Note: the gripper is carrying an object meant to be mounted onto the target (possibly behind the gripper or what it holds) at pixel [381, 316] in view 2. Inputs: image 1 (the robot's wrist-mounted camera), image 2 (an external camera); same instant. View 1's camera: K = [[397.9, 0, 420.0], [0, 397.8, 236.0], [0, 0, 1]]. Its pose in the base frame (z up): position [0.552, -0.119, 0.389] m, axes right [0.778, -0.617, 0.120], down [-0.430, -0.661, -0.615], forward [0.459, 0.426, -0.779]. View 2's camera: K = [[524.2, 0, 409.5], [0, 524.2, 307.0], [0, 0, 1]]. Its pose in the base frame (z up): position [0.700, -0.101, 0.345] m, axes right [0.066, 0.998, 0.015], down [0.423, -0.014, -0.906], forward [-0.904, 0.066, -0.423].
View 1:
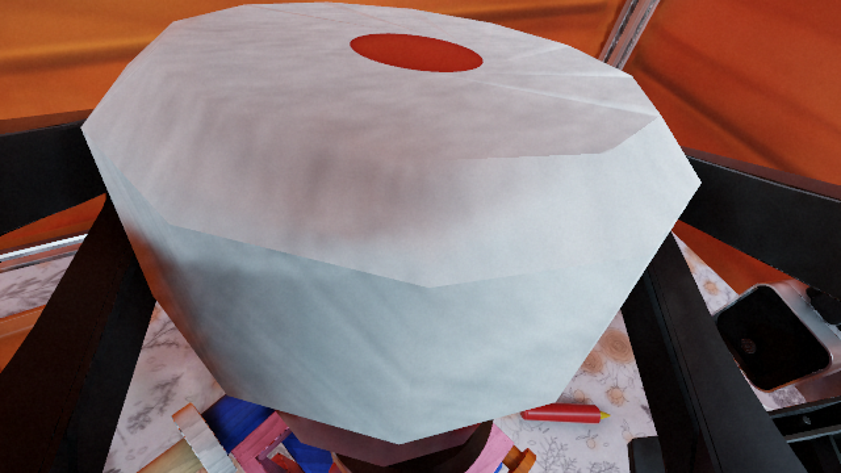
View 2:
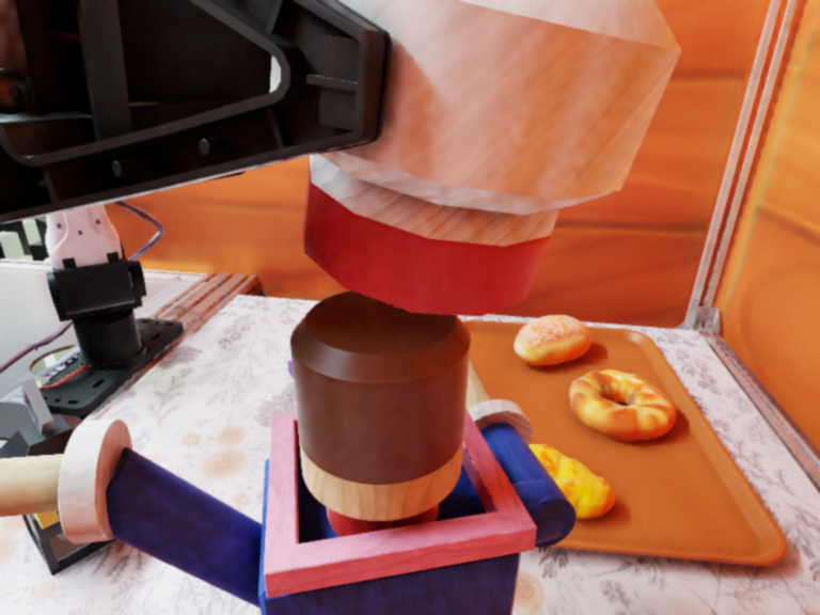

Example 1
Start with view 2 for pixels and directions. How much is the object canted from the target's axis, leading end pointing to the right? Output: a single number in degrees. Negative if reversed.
-10.5

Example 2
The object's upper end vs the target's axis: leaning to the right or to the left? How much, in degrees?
10.5° right

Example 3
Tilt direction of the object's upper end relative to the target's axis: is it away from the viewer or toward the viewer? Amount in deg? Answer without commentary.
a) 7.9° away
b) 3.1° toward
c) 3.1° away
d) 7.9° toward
d

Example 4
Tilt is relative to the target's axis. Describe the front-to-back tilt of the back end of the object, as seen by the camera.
Leaning toward the camera

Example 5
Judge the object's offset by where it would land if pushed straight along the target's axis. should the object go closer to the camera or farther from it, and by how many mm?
closer to the camera, 2.4 mm

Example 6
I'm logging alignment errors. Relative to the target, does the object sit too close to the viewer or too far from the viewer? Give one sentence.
It sits too far from the viewer.
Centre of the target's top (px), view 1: (411, 384)
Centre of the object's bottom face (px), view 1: (386, 330)
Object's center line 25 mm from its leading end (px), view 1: (395, 247)
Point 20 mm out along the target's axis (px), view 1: (420, 354)
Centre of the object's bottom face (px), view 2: (419, 249)
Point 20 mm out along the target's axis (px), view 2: (380, 241)
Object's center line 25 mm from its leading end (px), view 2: (443, 149)
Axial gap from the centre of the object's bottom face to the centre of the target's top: 17.3 mm
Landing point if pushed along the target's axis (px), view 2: (417, 313)
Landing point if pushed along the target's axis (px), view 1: (383, 359)

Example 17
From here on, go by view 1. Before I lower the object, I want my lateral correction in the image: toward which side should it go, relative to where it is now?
The right.

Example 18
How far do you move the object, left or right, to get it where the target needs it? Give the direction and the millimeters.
8.4 mm right
